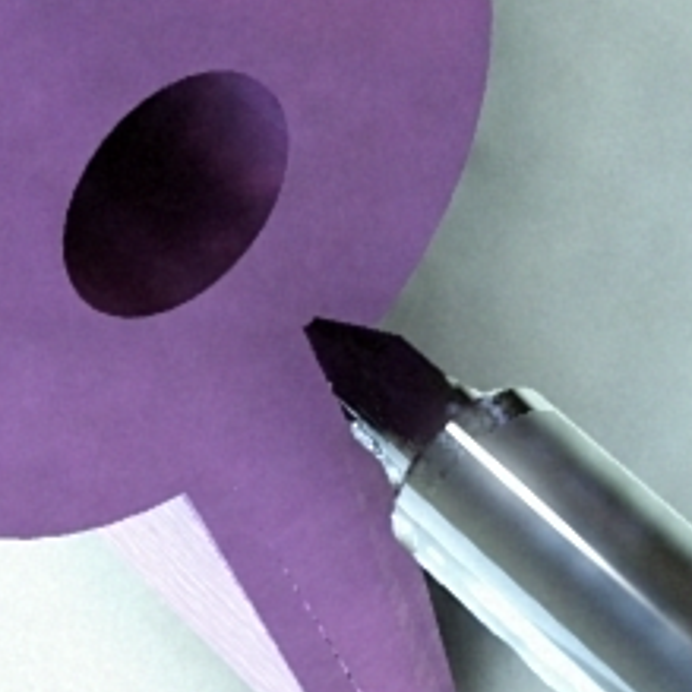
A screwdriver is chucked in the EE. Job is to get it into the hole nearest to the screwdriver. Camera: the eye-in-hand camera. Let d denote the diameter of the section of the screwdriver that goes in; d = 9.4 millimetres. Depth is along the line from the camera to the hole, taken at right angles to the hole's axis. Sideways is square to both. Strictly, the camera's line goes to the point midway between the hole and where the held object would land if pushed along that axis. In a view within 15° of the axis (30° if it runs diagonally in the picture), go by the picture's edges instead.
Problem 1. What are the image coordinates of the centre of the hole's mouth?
[178, 197]

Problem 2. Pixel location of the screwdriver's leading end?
[310, 326]

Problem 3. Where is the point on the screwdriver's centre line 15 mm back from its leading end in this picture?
[520, 514]

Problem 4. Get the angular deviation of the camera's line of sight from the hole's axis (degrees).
50

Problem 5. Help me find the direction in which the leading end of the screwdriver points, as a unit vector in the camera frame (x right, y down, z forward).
[-0.62, -0.60, 0.50]

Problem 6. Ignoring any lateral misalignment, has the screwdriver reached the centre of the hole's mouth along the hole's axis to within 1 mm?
no

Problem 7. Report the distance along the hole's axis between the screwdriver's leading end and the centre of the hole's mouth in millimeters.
6 mm

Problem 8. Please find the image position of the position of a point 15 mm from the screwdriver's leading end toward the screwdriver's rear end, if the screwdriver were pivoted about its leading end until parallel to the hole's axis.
[518, 499]

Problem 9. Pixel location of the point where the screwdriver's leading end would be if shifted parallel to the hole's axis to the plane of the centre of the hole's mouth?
[236, 264]

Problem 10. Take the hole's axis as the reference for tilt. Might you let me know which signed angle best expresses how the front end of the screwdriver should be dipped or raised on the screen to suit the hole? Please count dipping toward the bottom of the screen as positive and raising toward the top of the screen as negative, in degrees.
+2°

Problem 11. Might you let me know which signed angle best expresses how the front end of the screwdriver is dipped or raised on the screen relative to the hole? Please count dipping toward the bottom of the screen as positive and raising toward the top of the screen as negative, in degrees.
-2°

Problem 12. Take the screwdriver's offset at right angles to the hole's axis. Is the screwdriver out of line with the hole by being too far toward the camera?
No

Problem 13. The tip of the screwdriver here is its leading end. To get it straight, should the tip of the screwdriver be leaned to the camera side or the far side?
Lean it 5° to the far side.

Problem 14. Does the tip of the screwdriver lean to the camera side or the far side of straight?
It leans to the camera side, by 5°.
